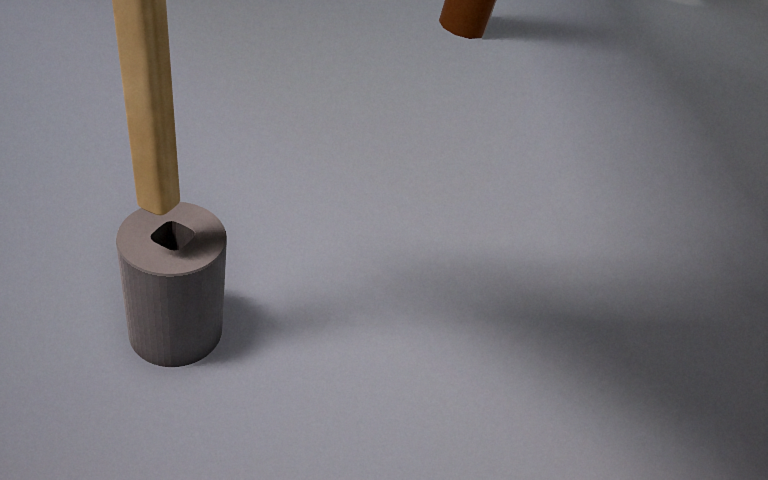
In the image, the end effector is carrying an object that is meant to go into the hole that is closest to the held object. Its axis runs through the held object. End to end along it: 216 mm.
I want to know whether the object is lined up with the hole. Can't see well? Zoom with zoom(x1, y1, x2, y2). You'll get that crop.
zoom(40, 90, 270, 320)
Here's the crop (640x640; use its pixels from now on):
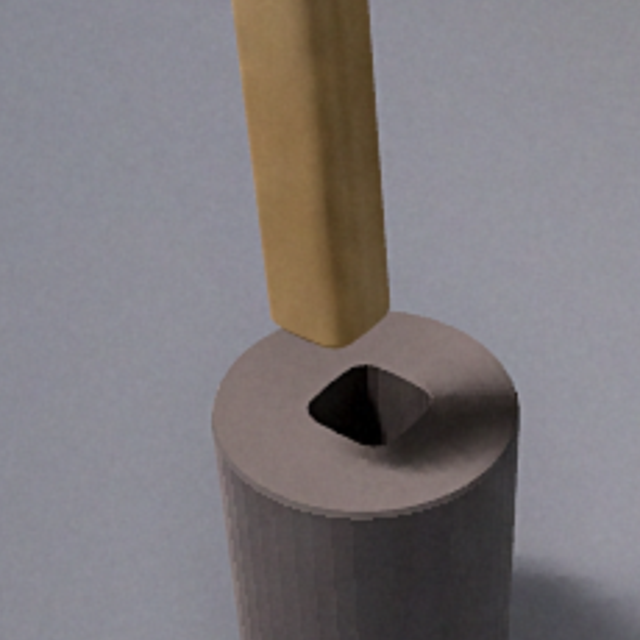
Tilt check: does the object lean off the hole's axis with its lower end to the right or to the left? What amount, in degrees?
2° right
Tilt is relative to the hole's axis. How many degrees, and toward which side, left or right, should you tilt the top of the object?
2 degrees, right
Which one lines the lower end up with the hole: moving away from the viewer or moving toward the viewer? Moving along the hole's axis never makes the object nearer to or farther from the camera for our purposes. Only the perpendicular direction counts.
Away
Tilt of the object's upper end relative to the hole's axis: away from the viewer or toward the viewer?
Away
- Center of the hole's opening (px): [369, 404]
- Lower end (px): [332, 321]
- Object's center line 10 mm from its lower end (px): [321, 207]
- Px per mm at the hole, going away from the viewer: 8.7
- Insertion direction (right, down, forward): [-0.22, 0.70, 0.68]
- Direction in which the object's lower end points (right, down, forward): [-0.16, 0.76, 0.63]
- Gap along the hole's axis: 12.3 mm
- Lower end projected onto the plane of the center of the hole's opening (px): [338, 436]
